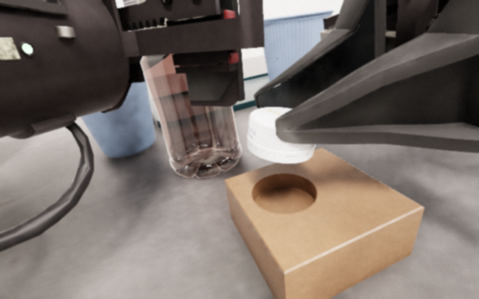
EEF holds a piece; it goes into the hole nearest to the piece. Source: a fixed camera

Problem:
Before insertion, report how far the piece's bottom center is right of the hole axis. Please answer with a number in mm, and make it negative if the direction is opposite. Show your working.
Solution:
Bottom at (279, 147), hole at (283, 191)
Gap along the axis ≈ 25.6 mm
Pushed straight in, it lands at (282, 192)
Its miss has a component of 1.6 px left
Scale that way ≈ 2.0 px/mm
Offset = 1.6 / 2.0 = 0.8 mm
Final answer: -0.8
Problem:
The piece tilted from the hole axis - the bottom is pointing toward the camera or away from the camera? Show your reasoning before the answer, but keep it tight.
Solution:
If it were straight, the piece would be seen about 62° from end-on
It's seen about 66° from end-on
Its tail end leans 66 - 62 = 4° away from the camera, so its bottom points toward the camera
Final answer: toward
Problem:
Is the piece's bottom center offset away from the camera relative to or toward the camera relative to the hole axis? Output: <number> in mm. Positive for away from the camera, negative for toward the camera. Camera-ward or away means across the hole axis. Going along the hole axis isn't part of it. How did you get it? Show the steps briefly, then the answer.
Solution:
Bottom at (279, 147), hole at (283, 191)
Gap along the axis ≈ 25.6 mm
Pushed straight in, it lands at (282, 192)
Its miss has a component of 1.0 px toward the camera
Scale that way ≈ 1.23 px/mm
Offset = 1.0 / 1.23 = 0.8 mm
Final answer: -0.8
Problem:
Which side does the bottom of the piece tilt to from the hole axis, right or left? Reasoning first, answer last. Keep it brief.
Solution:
Bottom at (279, 147)
10 mm back along its center line: (282, 127)
If it were straight, that would be at (278, 127)
The difference has a component of 4.3 px right
At about 2.31 px/mm, that's 4.3 / 2.31 = 1.9 mm
Its tail end leans asin(1.9 / 10) = 11° that way, so its bottom points left
Final answer: left
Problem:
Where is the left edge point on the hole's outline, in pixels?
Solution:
(251, 192)
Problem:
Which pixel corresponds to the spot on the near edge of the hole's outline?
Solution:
(284, 213)
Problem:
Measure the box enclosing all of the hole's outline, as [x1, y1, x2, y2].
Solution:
[251, 173, 316, 213]
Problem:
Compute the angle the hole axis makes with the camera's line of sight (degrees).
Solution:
52
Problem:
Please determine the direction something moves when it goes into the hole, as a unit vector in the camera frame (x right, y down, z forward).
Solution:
[0.13, 0.88, 0.46]
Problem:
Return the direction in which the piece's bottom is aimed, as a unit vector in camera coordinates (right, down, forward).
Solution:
[-0.07, 0.90, 0.44]
